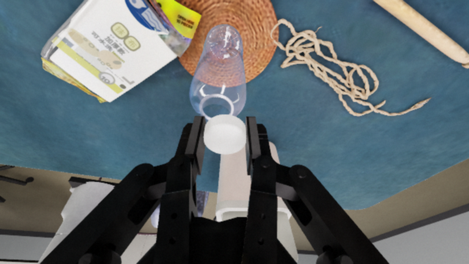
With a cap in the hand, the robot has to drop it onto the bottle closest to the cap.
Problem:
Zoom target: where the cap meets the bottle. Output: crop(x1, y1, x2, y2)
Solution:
crop(170, 80, 270, 180)
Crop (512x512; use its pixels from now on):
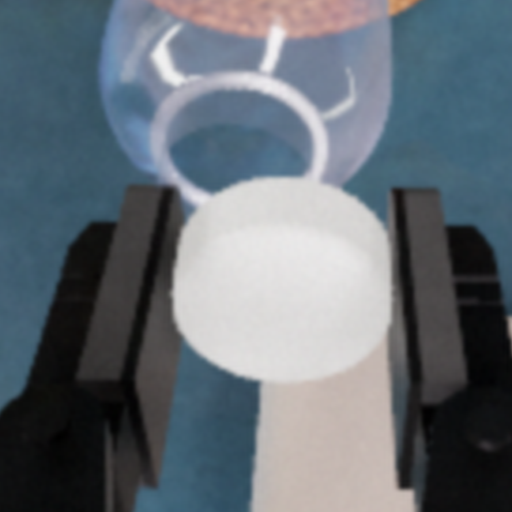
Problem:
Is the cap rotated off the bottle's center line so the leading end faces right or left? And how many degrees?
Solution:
0.4 deg right
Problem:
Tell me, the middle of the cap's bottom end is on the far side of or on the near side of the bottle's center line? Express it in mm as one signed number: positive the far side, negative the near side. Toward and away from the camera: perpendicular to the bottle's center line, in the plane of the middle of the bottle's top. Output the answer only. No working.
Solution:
-2.6
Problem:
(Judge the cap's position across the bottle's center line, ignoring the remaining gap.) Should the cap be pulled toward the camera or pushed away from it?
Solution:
pushed
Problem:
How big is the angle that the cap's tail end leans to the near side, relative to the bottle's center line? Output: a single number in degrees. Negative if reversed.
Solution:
2.4
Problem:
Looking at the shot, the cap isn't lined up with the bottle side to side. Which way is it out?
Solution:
Right
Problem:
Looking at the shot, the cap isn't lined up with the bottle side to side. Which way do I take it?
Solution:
Left
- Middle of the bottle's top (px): [239, 150]
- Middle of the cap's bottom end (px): [285, 261]
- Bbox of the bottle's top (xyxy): [148, 73, 329, 217]
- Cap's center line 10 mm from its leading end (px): [282, 309]
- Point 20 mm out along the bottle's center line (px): [231, 230]
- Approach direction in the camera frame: [0.00, -0.71, 0.70]
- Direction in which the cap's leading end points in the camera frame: [0.00, -0.68, 0.73]
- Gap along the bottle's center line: 28.4 mm
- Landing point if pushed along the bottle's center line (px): [290, 142]
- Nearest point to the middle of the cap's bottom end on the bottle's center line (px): [227, 269]
